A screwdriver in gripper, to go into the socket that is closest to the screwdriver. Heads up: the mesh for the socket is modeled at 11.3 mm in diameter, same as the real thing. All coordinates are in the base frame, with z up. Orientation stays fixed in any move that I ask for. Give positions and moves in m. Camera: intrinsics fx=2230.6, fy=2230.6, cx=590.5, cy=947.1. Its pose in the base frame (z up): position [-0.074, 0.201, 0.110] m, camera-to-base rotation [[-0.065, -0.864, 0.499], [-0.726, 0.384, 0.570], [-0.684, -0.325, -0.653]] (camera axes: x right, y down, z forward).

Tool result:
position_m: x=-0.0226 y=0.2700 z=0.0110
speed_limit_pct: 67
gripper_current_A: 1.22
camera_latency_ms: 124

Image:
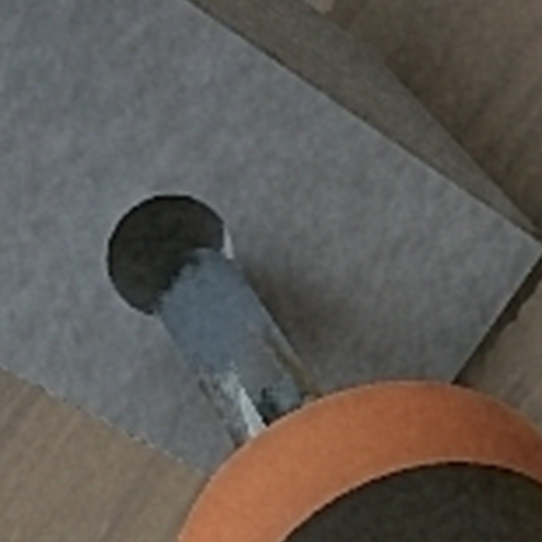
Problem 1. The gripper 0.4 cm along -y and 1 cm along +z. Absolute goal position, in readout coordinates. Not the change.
x=-0.0226 y=0.2660 z=0.0210
